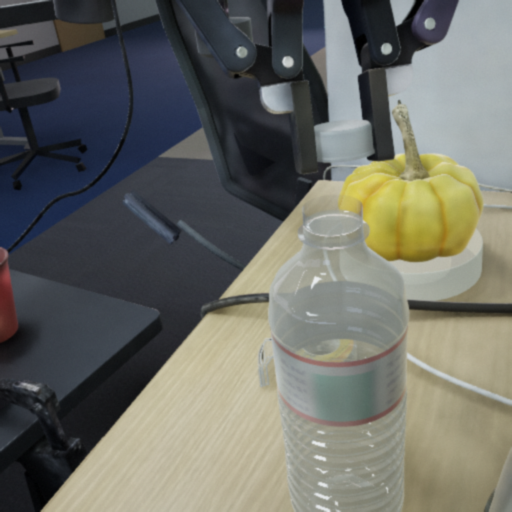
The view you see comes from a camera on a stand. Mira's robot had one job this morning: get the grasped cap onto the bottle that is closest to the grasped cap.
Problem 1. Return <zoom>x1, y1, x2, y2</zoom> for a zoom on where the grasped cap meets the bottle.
<zoom>250, 120, 420, 290</zoom>
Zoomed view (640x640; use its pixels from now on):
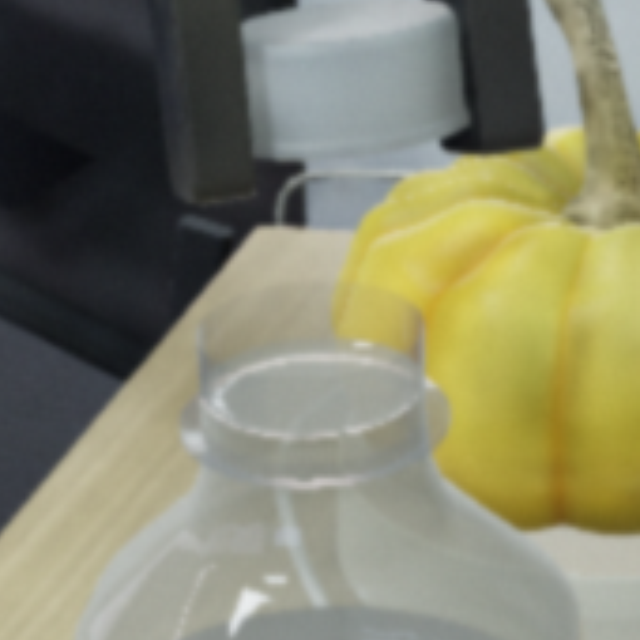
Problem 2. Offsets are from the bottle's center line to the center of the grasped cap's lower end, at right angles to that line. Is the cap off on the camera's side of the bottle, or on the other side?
the other side
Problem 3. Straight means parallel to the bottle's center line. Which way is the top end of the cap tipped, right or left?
It's tipped left.
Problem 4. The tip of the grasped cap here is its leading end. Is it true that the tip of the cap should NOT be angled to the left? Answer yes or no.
no
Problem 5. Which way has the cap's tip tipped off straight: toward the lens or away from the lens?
Toward the lens, by 7°.
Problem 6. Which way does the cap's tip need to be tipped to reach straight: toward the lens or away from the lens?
Away from the lens, by 7°.
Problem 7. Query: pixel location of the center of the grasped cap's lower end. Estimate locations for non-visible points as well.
(346, 127)
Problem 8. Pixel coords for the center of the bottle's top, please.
(311, 385)
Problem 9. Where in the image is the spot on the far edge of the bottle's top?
(310, 337)
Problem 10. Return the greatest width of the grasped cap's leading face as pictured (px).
257
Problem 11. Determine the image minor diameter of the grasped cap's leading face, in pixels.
58
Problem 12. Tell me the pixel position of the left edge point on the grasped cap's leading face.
(219, 141)
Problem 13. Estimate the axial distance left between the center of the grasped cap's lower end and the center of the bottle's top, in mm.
23
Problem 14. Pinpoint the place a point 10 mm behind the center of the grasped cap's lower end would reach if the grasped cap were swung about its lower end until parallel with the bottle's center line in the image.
(343, 43)
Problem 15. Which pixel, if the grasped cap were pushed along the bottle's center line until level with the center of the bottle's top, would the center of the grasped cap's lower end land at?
(353, 310)
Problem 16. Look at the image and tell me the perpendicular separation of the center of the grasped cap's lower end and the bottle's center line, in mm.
20
